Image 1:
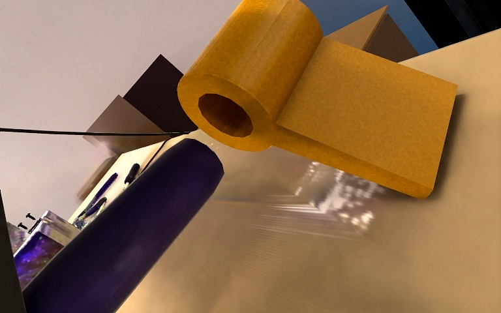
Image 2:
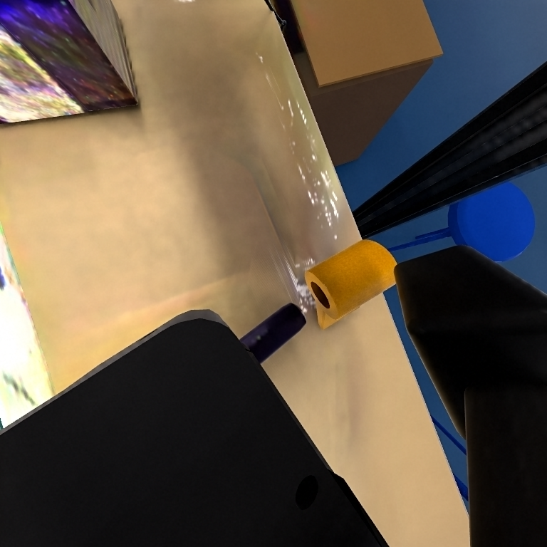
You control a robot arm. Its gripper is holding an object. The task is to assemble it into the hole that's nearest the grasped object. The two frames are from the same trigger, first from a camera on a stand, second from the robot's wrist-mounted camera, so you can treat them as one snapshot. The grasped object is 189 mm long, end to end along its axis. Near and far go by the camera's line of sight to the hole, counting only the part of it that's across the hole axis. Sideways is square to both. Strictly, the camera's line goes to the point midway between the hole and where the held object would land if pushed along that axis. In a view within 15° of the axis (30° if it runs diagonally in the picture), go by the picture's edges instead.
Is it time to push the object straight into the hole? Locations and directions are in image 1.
No. Swing the object's back end 8° right and 7° farther from the camera, pivoting on its leading end. Move the object 1.5 mm left and 3.0 mm farther from the camera. Then guide it straight in.

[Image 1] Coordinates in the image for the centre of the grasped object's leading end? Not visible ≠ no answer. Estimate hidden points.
(204, 155)

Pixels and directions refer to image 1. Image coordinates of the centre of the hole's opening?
(225, 116)

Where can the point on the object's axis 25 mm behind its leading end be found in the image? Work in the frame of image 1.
(159, 205)

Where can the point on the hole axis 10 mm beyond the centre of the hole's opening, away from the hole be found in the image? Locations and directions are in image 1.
(212, 135)

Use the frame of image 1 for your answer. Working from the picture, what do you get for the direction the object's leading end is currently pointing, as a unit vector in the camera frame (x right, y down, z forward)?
[0.51, -0.64, 0.57]

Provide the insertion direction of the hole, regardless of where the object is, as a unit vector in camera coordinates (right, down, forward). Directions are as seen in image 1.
[0.43, -0.77, 0.46]

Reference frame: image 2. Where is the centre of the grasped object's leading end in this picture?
(300, 311)

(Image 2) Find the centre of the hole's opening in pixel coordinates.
(319, 295)

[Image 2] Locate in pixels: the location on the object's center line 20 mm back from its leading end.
(279, 327)

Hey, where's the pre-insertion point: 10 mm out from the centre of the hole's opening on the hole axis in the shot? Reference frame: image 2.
(309, 301)

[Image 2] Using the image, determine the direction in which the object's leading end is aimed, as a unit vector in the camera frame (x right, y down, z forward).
[0.81, -0.53, 0.27]

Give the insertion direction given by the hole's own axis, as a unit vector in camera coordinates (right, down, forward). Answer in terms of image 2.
[0.87, -0.48, 0.10]

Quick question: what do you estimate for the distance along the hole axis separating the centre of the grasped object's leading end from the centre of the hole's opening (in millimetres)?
20.0

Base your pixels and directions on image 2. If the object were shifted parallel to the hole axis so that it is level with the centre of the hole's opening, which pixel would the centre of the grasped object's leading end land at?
(321, 298)

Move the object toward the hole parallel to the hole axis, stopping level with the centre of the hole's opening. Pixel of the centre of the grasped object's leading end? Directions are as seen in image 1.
(230, 115)

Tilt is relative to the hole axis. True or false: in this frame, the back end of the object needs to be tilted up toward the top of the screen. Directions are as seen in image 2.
True

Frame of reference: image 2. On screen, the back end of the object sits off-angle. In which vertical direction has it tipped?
Down
